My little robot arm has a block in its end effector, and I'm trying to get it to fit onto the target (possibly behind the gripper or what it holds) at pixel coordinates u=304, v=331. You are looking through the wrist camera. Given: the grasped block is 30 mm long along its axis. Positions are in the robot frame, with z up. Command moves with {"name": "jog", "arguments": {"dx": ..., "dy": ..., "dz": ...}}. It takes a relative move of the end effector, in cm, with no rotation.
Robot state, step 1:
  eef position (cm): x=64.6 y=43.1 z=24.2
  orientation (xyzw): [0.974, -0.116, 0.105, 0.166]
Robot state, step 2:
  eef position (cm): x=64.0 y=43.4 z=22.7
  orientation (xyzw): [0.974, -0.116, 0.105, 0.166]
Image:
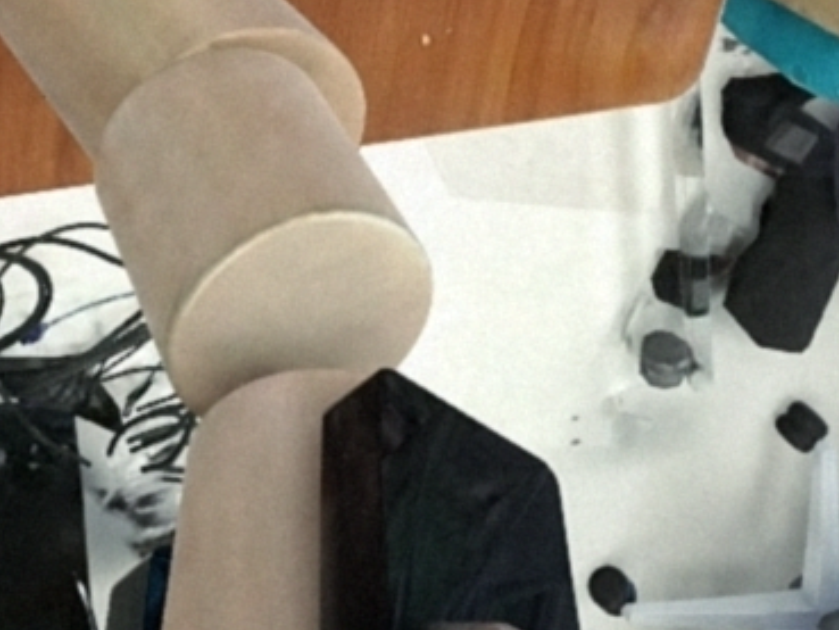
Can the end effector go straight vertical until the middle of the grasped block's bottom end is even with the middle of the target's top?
{"name": "jog", "arguments": {"dx": 0.0, "dy": 0.0, "dz": -0.8}}

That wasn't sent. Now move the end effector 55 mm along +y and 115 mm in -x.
{"name": "jog", "arguments": {"dx": -11.5, "dy": 5.5, "dz": 0.0}}
